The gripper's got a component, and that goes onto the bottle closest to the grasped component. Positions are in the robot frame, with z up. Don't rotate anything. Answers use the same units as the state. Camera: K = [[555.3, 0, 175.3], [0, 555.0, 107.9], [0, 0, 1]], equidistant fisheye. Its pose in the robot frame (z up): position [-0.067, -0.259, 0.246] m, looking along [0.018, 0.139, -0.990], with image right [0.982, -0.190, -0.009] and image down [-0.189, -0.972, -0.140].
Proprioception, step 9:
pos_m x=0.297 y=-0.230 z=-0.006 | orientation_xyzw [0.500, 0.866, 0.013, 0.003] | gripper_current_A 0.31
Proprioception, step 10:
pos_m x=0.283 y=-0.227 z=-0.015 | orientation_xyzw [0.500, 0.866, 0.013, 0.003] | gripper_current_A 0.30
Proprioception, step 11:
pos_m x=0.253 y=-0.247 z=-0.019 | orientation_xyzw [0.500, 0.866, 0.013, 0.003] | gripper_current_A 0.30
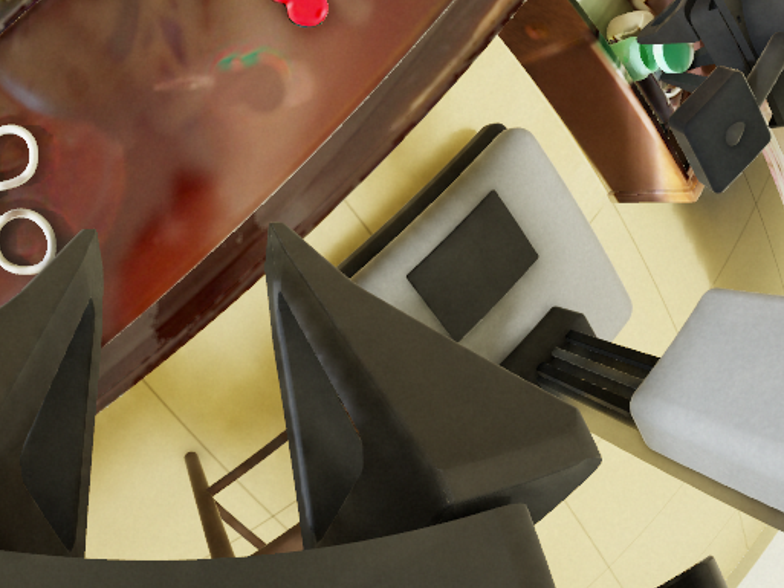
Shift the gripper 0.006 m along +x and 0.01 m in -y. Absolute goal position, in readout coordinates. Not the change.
x=0.259 y=-0.257 z=-0.019

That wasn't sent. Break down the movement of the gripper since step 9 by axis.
x=-0.044 y=-0.017 z=-0.013

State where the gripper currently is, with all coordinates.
x=0.253 y=-0.247 z=-0.019
